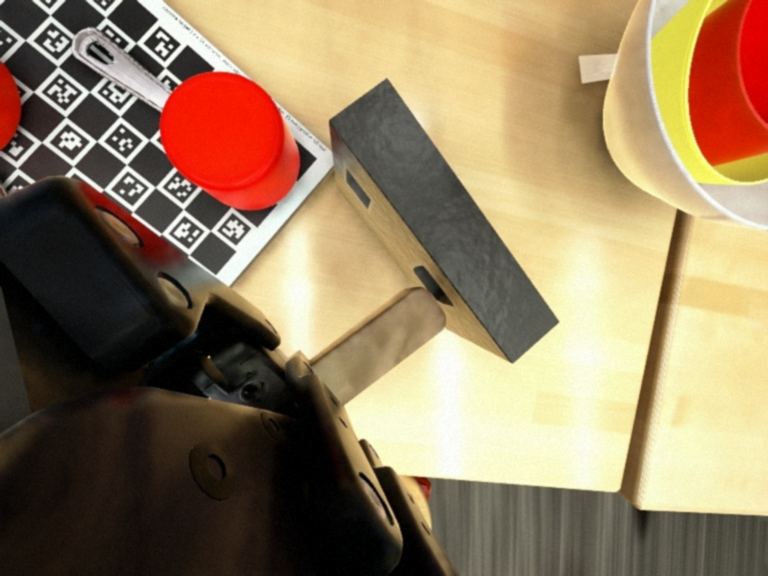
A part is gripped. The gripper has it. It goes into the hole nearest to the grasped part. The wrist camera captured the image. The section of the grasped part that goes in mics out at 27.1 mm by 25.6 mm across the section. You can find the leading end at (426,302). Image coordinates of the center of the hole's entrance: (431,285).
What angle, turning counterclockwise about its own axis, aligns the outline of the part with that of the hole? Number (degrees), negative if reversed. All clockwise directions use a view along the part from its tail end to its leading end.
2.4
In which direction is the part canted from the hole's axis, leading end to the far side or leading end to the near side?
Far side
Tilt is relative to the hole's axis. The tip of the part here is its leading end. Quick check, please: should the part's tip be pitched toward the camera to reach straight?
Yes
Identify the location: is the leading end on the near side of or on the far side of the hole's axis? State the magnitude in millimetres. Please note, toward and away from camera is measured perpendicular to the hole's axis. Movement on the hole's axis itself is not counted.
Can't tell exactly from this view: somewhere between 15 mm to the near side and 4 mm to the near side. A closer look or another angle would help.
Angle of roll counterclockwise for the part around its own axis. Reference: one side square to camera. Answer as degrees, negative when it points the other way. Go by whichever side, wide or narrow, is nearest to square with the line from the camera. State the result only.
-17.6
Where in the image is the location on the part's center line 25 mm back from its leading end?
(391,331)
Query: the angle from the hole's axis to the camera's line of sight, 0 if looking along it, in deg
77.1
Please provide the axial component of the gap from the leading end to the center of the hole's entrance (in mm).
9
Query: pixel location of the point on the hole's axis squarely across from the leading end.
(418,295)
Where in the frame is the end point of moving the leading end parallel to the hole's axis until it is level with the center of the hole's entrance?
(439,291)
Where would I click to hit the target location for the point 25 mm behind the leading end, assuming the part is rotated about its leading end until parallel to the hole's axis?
(390,332)
